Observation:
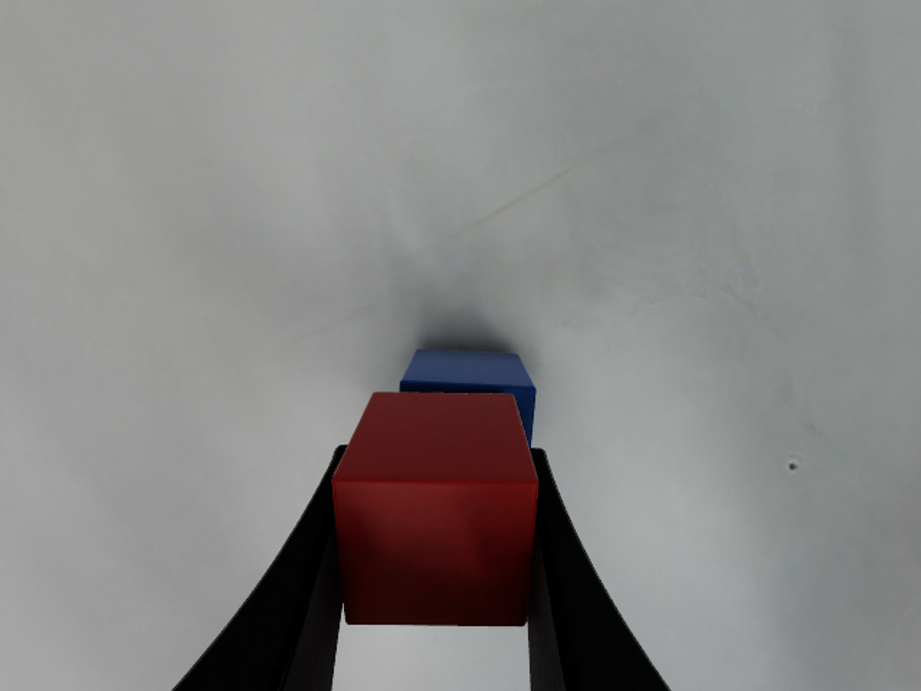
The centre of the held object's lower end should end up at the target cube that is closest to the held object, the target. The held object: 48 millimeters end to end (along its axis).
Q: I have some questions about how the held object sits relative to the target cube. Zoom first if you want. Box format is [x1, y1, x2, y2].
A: [330, 250, 670, 590]
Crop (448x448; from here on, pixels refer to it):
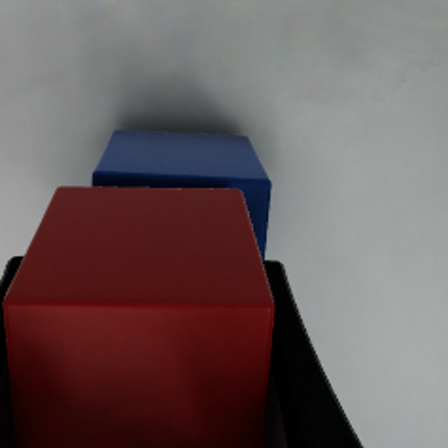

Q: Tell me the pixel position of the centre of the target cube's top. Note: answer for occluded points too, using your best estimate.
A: (177, 260)

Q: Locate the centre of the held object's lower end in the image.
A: (149, 263)

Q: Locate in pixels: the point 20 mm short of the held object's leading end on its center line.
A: (145, 310)

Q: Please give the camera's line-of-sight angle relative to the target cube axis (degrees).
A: 27

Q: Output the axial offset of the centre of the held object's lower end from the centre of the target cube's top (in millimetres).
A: 3.5

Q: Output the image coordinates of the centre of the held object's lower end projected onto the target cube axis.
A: (177, 266)

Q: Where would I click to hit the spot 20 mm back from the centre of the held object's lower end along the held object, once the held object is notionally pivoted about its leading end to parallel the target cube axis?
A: (144, 304)

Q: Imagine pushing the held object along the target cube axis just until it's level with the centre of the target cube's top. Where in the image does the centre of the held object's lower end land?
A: (149, 257)

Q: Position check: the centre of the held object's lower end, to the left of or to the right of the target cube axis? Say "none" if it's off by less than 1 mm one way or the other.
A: left

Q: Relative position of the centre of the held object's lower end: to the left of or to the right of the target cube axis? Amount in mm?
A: 7.8 mm left

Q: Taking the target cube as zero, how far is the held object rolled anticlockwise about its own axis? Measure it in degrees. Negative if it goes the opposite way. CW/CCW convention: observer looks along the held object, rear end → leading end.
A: 2

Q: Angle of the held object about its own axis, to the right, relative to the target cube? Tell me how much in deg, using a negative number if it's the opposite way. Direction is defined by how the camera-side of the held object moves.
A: -2

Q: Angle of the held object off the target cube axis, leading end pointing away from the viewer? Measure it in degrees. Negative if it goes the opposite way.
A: -5

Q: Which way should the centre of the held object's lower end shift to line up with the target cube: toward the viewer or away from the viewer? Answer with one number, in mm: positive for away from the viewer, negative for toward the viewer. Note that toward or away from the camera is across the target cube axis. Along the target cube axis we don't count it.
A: 0.2

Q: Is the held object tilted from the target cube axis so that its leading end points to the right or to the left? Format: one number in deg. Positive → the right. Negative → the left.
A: -1

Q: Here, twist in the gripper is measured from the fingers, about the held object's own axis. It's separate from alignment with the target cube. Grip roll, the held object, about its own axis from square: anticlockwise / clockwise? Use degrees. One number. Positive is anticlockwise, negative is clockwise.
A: 1

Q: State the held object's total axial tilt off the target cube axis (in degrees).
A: 5
